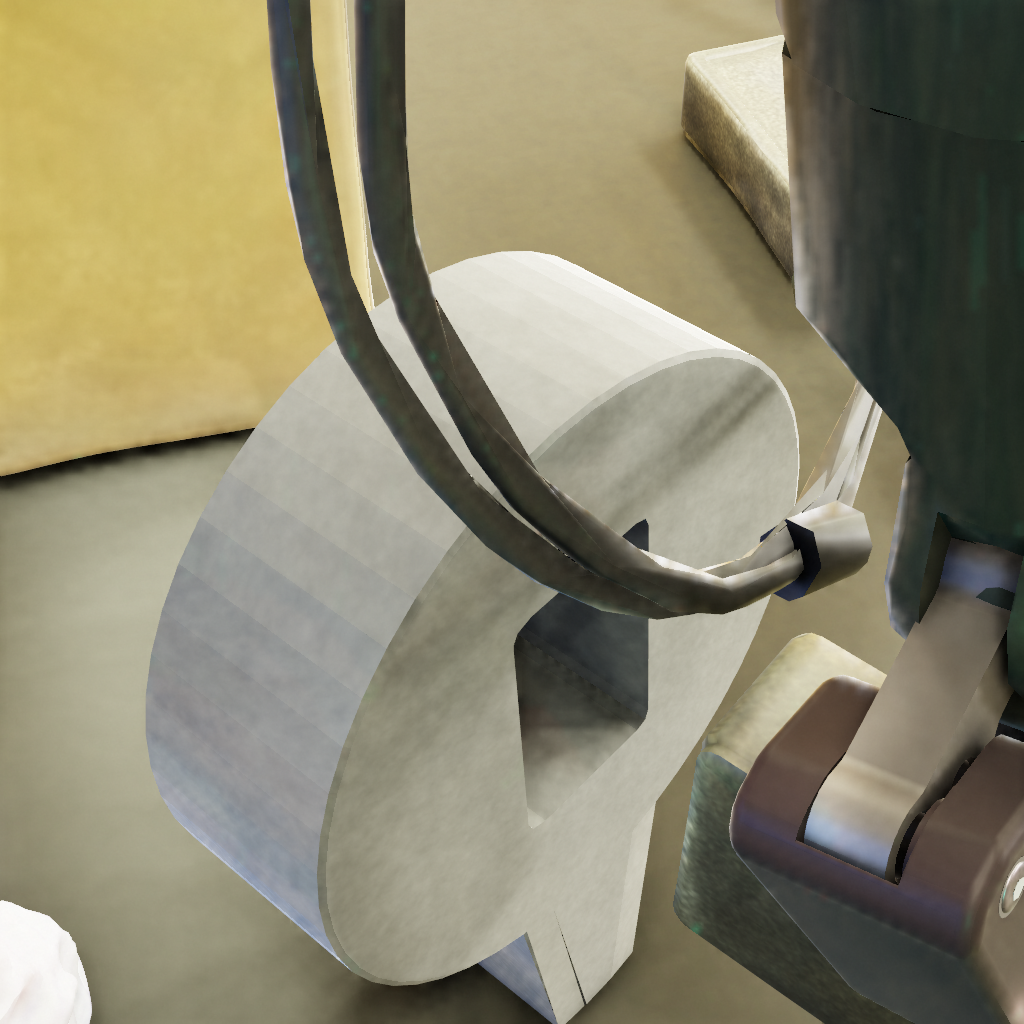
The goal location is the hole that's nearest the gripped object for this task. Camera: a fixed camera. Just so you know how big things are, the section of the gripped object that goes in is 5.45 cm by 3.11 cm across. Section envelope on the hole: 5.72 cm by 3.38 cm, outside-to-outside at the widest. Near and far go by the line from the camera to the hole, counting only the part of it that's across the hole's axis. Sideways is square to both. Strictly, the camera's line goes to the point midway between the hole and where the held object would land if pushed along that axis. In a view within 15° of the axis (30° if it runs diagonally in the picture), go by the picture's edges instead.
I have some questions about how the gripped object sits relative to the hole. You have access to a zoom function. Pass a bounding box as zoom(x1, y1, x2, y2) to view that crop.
zoom(370, 360, 960, 950)
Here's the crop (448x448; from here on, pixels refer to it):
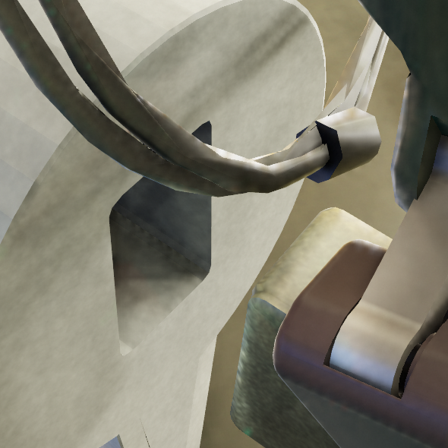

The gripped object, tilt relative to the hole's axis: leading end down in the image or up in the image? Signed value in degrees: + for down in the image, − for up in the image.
2

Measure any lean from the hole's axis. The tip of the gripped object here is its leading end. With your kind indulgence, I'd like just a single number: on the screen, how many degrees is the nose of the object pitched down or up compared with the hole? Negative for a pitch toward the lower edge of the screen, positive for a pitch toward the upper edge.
-2°

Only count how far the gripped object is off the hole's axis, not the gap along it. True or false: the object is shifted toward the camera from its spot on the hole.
False

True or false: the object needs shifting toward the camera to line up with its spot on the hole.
True

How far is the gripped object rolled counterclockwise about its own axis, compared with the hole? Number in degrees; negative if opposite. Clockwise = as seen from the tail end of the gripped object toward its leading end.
-2

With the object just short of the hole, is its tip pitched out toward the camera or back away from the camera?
Out toward the camera

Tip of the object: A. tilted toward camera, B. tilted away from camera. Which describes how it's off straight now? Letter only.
A

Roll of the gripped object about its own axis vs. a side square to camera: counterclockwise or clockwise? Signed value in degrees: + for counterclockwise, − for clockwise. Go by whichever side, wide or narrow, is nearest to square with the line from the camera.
-33
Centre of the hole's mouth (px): (164, 243)
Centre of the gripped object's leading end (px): (270, 314)
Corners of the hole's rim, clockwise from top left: (107, 207), (211, 115), (211, 273), (121, 361)
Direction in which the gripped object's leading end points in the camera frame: [-0.78, -0.45, 0.43]
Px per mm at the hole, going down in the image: 4.4
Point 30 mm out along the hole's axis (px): (269, 313)
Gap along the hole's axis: 29.0 mm
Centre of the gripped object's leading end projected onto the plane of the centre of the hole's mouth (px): (169, 247)
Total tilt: 5°
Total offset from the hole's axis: 3.4 mm
